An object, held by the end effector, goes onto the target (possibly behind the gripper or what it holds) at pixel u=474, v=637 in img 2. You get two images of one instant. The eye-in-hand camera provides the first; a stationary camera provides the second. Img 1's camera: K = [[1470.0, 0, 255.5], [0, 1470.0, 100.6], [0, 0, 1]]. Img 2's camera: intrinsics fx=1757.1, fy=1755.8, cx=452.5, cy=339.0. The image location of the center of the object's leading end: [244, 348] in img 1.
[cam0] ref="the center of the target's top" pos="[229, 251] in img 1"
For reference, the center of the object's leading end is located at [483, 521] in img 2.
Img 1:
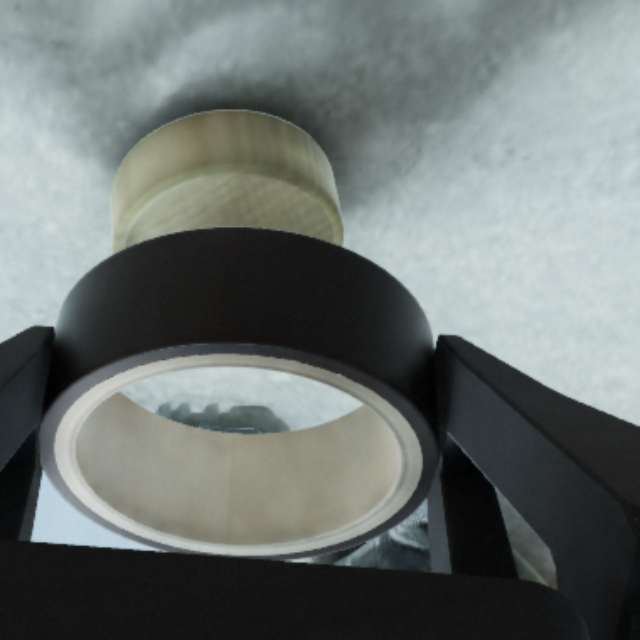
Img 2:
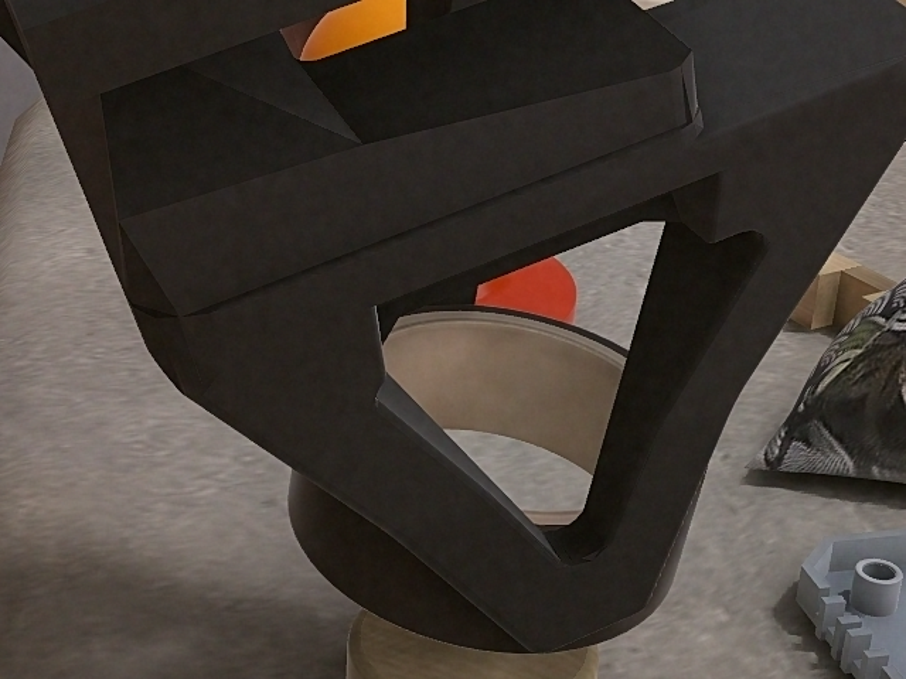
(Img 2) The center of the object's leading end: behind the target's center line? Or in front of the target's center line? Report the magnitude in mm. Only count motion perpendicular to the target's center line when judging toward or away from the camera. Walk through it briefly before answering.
Img 2: leading end at [483, 521], target at [474, 637]
Img 1: leading end at [244, 348], target at [229, 251]
Let g be the gap along the axis, d the offset away from img 2's camera, and s the offset to the right in img 2
s ≈ 0.1 mm
In img 2 it looks 14.2 mm out along the axis: 0.82 g + 0.57 d = 14.2
In img 1 it looks 0.2 mm across the axis (right is positive): 0.83 d - 0.56 s = 0.2
Solving: g = 17.1 mm, d = 0.3 mm
Answer: 0.3 mm behind

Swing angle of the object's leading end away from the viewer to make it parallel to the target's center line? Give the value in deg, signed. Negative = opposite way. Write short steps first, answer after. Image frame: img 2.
If it were straight, the object would be seen about 59° from end-on
It's seen about 54° from end-on
Its back end leans 59 - 54 = 5° toward the viewer, so its leading end points away from the viewer
Answer: -5

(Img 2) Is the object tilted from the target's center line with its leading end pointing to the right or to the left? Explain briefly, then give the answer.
Leading end at [483, 521]
10 mm back along its center line: [498, 456]
If it were straight, that would be at [488, 450]
The difference has a component of 10.0 px to the right
At about 8.25 px/mm, that's 10.0 / 8.25 = 1.2 mm
Its back end leans asin(1.2 / 10) = 7° that way, so its leading end points to the left
Answer: left
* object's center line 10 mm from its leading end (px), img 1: [240, 414]
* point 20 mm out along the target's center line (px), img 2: [483, 501]
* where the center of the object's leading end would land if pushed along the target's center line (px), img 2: [475, 635]
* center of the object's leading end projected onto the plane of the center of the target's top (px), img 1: [231, 252]

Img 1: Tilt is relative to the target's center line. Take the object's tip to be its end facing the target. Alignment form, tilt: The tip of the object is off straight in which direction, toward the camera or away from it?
The tip is off straight by 3° toward the camera.

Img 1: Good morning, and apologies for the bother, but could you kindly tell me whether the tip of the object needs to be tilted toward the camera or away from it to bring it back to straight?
Away
